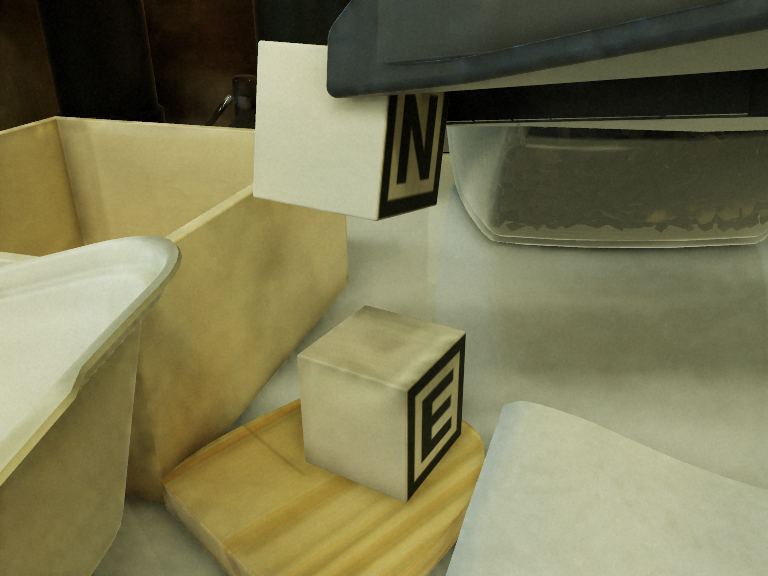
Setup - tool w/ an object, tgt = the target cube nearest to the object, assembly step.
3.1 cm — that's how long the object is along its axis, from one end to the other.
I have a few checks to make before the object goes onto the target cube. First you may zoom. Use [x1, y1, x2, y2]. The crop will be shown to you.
[170, 70, 580, 480]
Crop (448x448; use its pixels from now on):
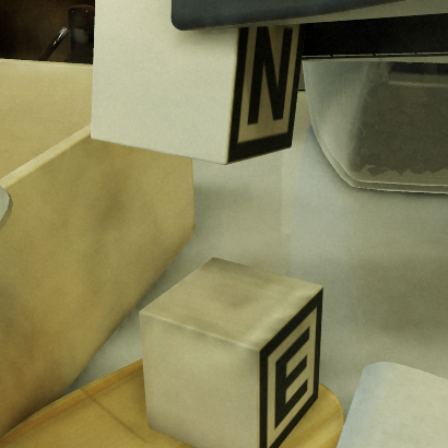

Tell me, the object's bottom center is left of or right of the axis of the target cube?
left

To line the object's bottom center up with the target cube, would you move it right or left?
right

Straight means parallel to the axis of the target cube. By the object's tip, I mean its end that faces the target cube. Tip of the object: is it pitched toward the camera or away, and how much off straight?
Toward, 9°

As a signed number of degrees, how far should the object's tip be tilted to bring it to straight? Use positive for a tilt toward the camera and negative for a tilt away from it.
-9°

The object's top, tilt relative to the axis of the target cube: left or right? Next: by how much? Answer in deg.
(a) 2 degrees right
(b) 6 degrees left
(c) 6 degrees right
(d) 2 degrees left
c

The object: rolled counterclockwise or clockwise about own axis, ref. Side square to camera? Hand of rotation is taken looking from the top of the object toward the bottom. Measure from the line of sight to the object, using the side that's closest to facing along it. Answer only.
clockwise

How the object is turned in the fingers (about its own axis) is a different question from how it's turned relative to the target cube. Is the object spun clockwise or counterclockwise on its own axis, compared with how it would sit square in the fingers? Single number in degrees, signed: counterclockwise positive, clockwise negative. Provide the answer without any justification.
-1

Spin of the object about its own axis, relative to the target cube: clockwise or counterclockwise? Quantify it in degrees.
3 degrees counterclockwise

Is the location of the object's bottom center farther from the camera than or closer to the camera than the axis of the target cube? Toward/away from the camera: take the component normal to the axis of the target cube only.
farther

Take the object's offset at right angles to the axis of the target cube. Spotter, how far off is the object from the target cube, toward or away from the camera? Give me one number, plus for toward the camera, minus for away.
-3 mm

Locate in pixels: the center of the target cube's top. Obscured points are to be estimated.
(233, 297)

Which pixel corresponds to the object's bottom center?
(195, 144)

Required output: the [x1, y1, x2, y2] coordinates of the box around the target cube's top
[137, 254, 324, 350]

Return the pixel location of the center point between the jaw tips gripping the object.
(214, 10)

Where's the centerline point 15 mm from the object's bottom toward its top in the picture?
(201, 67)

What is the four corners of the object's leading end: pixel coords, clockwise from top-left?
(89, 139), (170, 127), (292, 148), (226, 166)

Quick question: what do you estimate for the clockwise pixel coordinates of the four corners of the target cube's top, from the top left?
(137, 309), (213, 254), (324, 285), (259, 350)

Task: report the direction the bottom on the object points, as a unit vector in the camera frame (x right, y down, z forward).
[-0.10, 0.95, 0.29]

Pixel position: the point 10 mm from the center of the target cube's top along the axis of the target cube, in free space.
(233, 255)

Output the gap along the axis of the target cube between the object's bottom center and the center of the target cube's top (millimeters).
33

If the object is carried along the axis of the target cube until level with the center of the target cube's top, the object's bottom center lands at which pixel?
(199, 290)
